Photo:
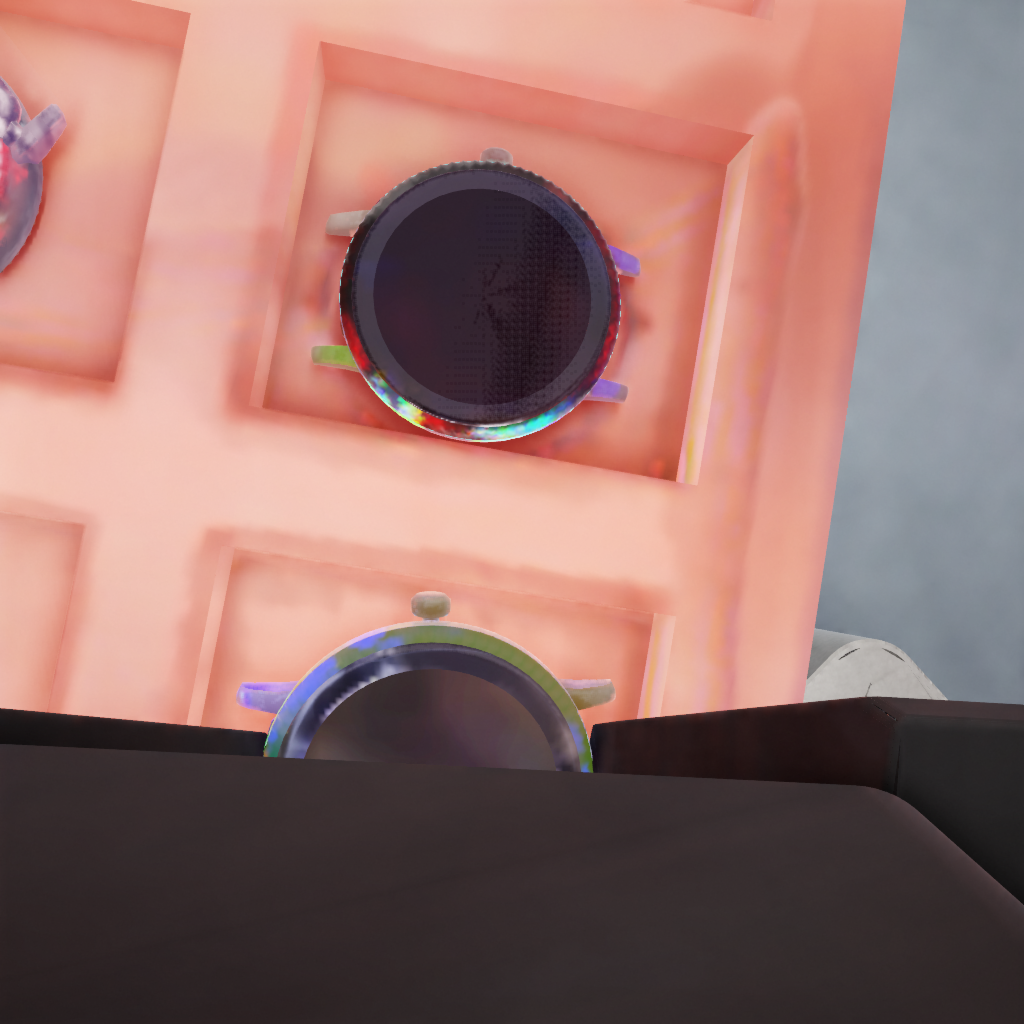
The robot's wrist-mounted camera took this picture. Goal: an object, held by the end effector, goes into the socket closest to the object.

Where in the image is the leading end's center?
[428, 758]
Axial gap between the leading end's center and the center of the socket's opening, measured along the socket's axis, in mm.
Unclear when looking along the axis: probably 4 to 19 mm. A look from the side would settle it.
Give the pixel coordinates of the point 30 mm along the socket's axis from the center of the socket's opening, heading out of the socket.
[430, 832]
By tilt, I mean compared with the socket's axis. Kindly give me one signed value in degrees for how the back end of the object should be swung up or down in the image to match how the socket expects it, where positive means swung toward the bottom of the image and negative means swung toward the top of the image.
-11°
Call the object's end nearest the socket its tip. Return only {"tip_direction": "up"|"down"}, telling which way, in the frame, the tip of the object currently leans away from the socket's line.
{"tip_direction": "up"}
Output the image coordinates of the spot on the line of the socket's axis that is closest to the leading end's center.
[423, 783]
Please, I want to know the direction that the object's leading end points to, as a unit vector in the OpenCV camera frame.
[-0.10, -0.15, 0.98]
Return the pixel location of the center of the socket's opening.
[421, 772]
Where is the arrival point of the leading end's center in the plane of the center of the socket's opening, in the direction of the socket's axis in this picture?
[426, 748]
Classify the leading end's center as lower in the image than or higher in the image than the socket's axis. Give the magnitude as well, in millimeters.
3 mm higher
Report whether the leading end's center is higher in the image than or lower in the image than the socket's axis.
Higher
